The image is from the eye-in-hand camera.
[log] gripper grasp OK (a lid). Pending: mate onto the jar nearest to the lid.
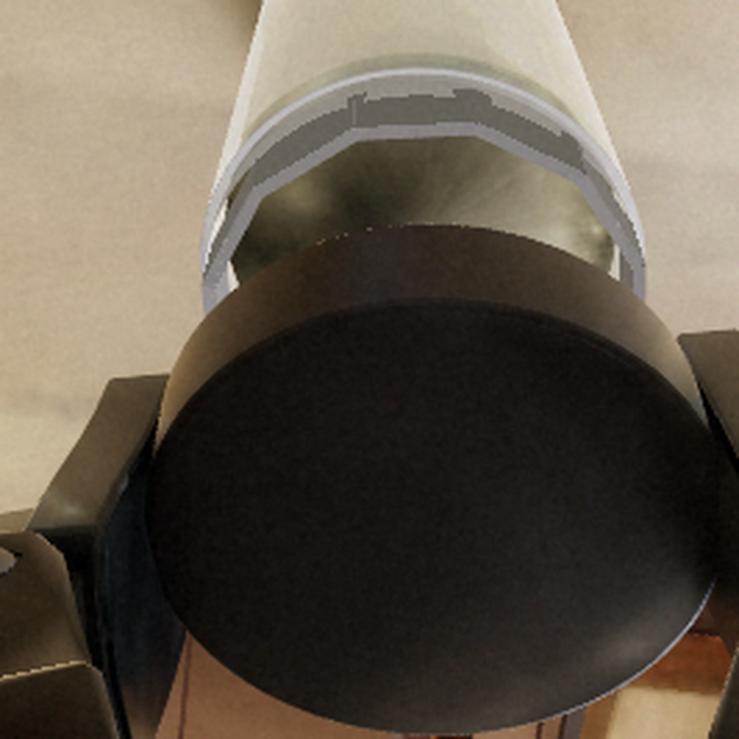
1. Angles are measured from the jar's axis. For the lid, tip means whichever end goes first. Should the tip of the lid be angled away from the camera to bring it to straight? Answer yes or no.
yes

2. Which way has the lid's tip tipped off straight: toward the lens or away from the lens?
Toward the lens, by 5°.

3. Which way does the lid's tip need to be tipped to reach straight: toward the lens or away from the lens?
Away from the lens, by 5°.

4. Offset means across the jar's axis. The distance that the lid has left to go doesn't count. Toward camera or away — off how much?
7 mm away from the camera.

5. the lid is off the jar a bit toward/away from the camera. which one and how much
away, 7 mm

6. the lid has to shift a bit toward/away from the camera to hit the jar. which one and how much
toward, 7 mm
